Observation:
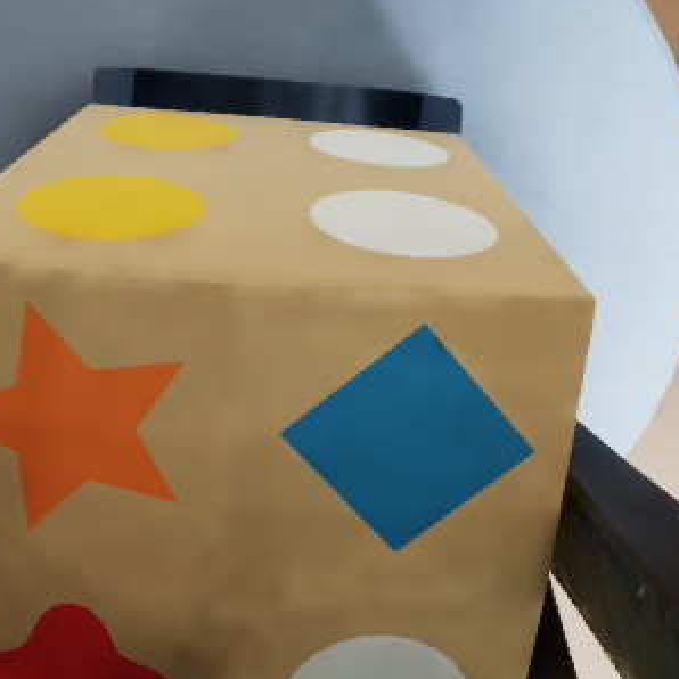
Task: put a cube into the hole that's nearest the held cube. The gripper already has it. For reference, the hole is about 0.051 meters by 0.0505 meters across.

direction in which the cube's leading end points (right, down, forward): [0.03, -0.28, 0.96]
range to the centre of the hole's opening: 11.2 cm

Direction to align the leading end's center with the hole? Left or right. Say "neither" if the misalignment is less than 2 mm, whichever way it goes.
neither
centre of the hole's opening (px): [261, 259]

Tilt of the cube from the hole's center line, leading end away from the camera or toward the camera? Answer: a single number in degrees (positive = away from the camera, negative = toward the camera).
-4.6

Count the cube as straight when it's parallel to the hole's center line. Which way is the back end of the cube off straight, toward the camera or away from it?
Away from the camera, by 4.6°.
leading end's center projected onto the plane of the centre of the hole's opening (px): [258, 281]
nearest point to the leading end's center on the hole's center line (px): [260, 265]
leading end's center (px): [257, 287]
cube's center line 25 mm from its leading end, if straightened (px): [249, 372]

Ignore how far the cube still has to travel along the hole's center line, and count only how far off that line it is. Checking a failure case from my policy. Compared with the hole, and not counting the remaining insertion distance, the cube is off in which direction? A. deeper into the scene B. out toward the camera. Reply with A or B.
A

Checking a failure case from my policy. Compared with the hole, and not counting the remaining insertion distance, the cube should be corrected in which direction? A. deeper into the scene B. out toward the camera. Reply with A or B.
B
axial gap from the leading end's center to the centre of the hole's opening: 2.3 mm
